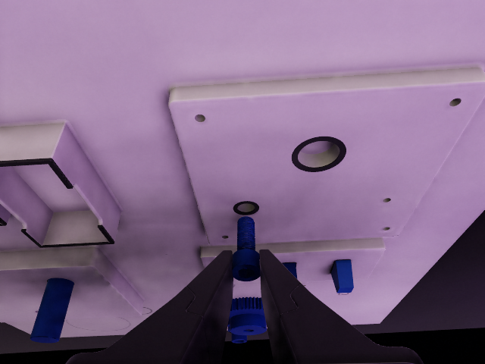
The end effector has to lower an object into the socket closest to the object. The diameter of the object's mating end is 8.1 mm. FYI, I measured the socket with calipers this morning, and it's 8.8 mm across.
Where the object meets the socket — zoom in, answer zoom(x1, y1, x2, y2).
zoom(180, 160, 330, 310)
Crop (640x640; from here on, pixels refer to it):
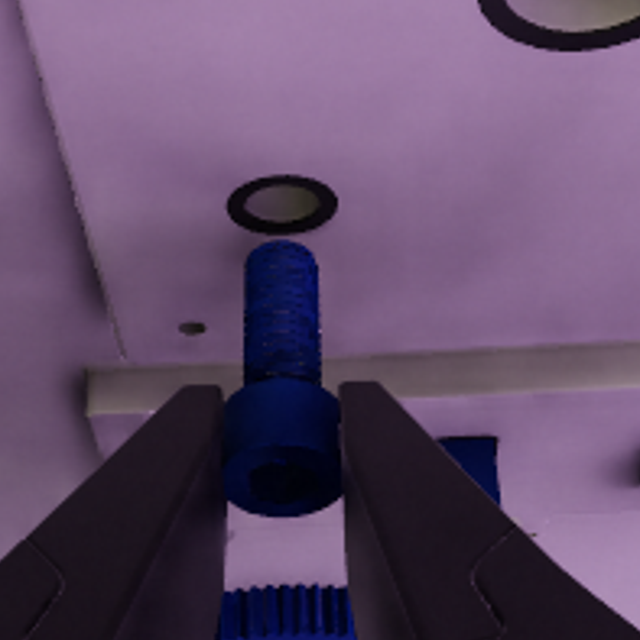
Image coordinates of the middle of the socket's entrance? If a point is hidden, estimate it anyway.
(282, 206)
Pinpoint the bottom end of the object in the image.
(281, 264)
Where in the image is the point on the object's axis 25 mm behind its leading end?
(282, 454)
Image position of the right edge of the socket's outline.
(320, 204)
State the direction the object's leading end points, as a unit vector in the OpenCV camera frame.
[0.00, -0.66, 0.75]
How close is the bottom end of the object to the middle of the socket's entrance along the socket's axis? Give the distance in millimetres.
10 mm
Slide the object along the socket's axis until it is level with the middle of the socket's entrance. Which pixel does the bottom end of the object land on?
(278, 190)
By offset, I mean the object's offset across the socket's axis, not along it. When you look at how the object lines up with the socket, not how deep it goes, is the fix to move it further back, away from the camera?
Yes
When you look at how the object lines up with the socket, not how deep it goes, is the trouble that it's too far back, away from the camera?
No
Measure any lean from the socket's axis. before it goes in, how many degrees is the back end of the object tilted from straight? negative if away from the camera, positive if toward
+12°
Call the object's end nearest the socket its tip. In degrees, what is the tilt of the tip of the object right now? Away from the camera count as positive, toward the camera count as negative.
+12°
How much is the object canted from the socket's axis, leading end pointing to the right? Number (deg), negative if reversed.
1
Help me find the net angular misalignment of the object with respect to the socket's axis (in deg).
12 degrees
